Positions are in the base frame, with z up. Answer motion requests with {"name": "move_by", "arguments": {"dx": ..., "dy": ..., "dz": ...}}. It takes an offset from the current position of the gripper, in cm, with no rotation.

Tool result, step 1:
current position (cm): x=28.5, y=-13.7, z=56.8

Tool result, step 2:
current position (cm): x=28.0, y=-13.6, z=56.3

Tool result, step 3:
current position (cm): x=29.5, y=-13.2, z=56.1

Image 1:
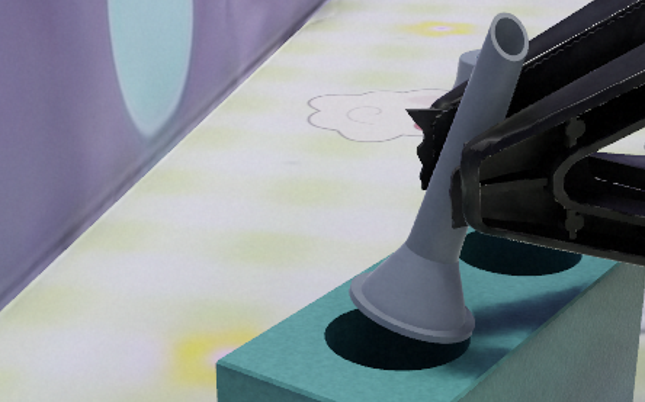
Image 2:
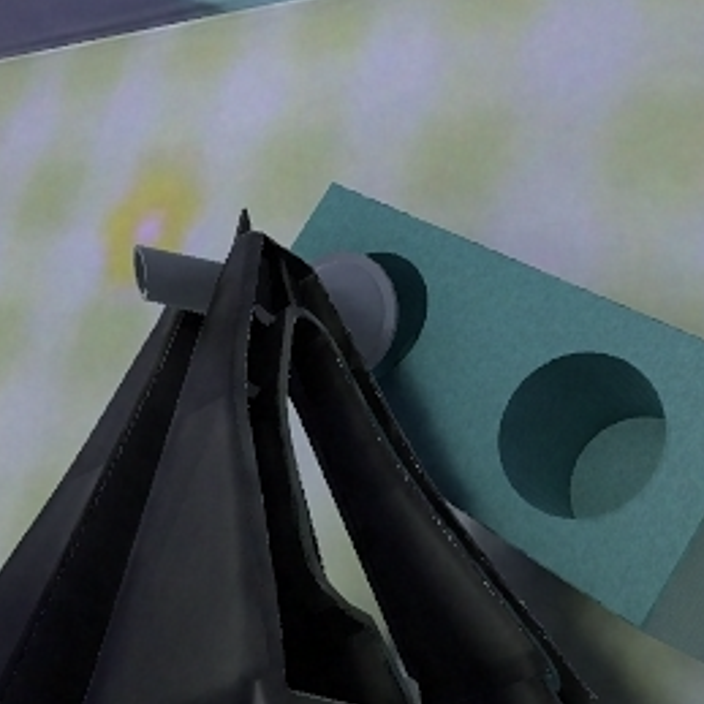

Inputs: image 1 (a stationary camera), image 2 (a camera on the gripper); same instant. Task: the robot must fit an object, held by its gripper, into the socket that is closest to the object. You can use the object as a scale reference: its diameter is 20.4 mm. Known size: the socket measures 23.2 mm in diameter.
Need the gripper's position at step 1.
x=28.5, y=-13.7, z=56.8
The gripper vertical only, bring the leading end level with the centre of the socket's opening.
{"name": "move_by", "arguments": {"dx": 0.0, "dy": 0.0, "dz": -0.5}}
